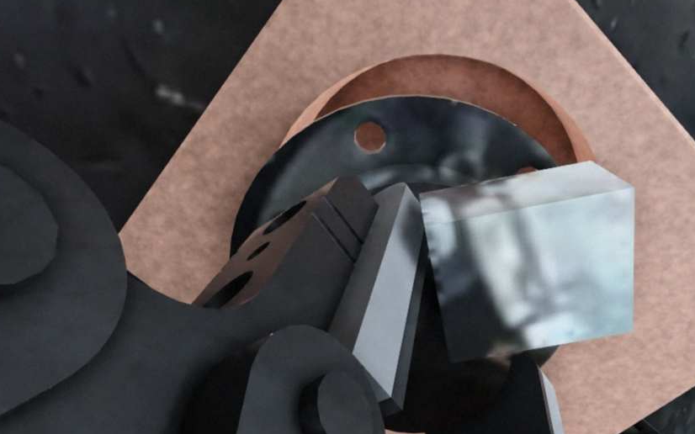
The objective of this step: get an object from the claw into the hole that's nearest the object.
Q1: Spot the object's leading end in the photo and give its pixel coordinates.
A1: (410, 274)
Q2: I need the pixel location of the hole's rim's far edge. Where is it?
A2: (411, 375)
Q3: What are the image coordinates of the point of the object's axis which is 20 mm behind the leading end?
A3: (414, 327)
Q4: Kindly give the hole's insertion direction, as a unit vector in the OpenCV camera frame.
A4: [0.08, -0.41, 0.91]
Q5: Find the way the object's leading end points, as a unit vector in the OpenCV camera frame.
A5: [-0.03, -0.42, 0.91]
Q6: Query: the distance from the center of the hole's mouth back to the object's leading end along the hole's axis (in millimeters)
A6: 9.8
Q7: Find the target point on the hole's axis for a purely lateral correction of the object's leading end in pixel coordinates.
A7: (429, 256)
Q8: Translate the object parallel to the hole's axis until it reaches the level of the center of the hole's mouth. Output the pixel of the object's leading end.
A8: (413, 255)
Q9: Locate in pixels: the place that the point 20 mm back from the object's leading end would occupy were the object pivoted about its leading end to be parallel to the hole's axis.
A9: (402, 326)
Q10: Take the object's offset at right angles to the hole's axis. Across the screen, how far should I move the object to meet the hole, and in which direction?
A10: 3.2 mm to the right
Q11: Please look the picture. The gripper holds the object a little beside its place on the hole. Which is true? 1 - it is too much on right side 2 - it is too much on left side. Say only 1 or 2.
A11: 2
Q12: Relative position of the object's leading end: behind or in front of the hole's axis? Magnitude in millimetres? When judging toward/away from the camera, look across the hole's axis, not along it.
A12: 4.4 mm behind
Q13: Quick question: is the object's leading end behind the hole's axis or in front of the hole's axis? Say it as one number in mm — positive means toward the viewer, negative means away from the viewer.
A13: -4.4
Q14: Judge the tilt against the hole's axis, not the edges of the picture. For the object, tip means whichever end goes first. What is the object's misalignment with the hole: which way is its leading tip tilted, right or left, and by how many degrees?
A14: Left, 6 degrees
